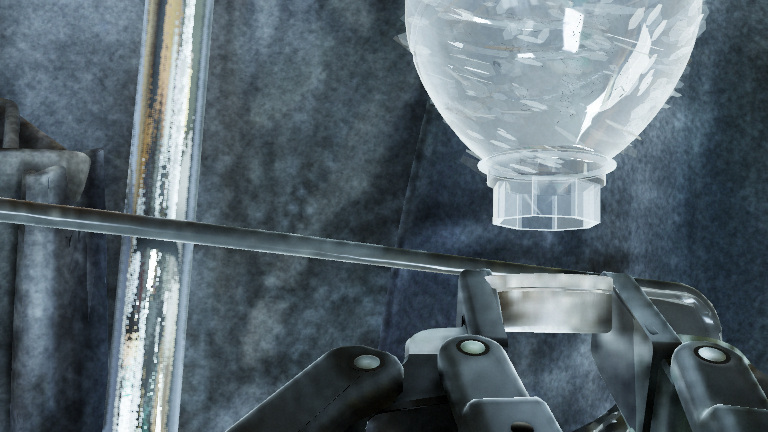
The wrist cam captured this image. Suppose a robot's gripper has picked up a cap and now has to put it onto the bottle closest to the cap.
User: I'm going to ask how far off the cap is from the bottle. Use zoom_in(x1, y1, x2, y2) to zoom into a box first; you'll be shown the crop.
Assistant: zoom_in(470, 190, 670, 390)
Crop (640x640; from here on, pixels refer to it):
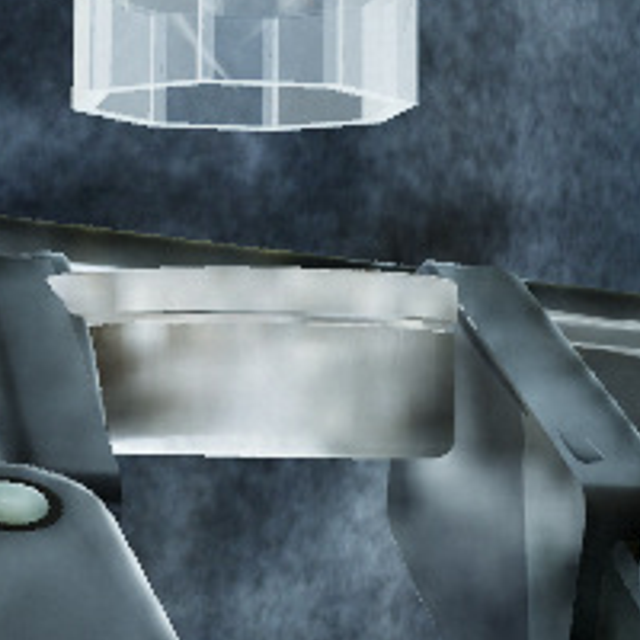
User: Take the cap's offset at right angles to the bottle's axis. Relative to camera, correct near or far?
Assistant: Near
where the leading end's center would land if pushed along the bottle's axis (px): (246, 121)
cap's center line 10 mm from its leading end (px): (246, 426)
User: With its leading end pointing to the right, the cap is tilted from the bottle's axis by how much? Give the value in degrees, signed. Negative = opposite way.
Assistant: -1
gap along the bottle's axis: 11.4 mm
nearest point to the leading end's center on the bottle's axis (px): (238, 274)
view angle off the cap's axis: 86°
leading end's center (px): (244, 282)
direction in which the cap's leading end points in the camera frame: [0.02, -0.99, 0.15]
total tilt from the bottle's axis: 1°
